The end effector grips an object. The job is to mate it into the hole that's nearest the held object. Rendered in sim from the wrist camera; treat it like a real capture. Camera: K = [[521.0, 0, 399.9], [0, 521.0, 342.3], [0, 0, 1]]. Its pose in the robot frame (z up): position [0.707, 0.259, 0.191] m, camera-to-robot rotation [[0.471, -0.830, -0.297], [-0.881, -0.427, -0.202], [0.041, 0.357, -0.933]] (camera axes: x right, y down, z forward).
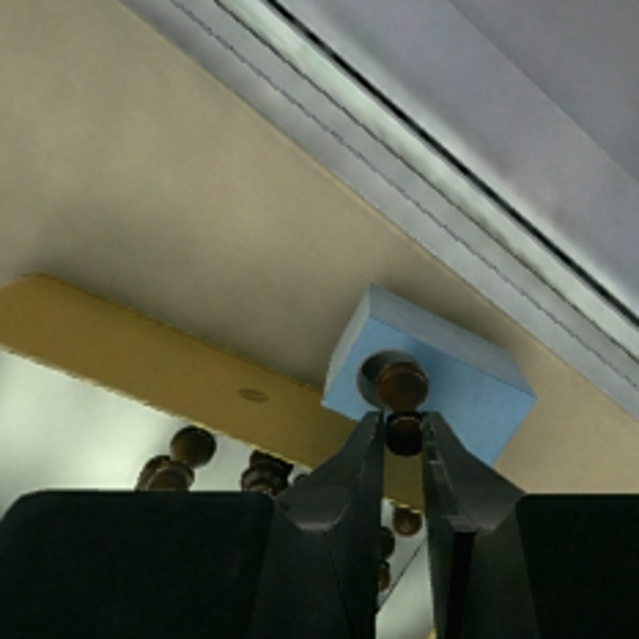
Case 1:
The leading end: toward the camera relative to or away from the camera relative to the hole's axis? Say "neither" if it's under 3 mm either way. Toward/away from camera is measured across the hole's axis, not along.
neither
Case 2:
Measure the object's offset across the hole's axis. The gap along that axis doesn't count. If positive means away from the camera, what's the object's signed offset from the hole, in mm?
-2.0 mm
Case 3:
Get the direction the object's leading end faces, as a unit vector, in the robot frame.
[0.27, 0.16, -0.95]
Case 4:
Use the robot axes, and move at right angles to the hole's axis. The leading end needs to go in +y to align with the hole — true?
yes
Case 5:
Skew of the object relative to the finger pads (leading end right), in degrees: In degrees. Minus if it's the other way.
-3.3
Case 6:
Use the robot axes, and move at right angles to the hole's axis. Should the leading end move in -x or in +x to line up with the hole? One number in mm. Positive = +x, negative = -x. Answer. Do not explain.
-3.9
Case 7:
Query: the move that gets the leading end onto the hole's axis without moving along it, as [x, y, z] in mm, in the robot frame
[-3.9, 2.4, 0.0]
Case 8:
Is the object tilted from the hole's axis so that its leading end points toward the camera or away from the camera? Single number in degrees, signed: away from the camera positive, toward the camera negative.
-18.2
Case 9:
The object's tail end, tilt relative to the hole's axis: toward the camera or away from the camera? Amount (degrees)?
away, 18.2°
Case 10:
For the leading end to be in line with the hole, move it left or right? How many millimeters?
left, 4.1 mm
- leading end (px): (402, 378)
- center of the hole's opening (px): (389, 381)
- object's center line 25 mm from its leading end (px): (406, 441)
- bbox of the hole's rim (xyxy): [356, 351, 421, 409]
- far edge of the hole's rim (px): (391, 409)
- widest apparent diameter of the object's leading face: 51 px
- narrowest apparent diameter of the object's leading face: 37 px
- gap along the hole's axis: 3.4 mm
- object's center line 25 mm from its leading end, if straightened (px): (406, 418)
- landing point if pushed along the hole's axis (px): (401, 374)
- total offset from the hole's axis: 4.6 mm
